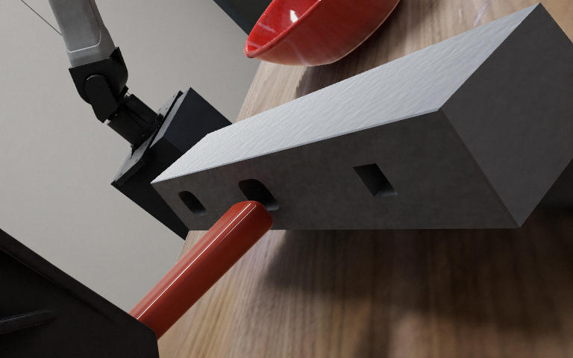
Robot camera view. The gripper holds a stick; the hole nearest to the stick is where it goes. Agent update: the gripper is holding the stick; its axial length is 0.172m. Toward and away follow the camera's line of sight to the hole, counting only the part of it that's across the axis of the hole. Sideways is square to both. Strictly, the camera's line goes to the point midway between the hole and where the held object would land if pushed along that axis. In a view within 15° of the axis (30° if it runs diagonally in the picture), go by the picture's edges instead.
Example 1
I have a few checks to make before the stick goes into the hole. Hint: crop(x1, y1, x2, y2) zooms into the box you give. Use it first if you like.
crop(120, 128, 350, 358)
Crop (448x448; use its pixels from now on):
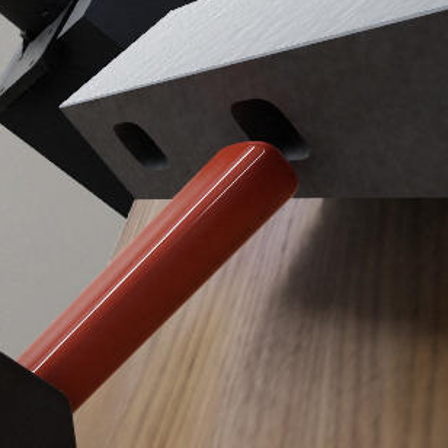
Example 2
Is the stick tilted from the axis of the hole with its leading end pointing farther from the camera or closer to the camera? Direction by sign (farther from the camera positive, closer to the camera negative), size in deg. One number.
4
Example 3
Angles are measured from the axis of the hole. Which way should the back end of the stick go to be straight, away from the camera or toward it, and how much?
Away from the camera, 4 degrees.
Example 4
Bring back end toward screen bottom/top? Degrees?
Toward screen top, 2°
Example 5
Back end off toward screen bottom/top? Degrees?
Toward screen bottom, 2°
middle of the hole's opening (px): [268, 130]
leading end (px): [268, 160]
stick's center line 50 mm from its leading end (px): [80, 354]
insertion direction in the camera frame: [0.66, -0.63, 0.41]
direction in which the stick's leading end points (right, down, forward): [0.61, -0.63, 0.47]
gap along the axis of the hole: 3.8 mm
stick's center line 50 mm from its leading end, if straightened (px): [70, 351]
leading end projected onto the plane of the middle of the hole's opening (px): [282, 146]
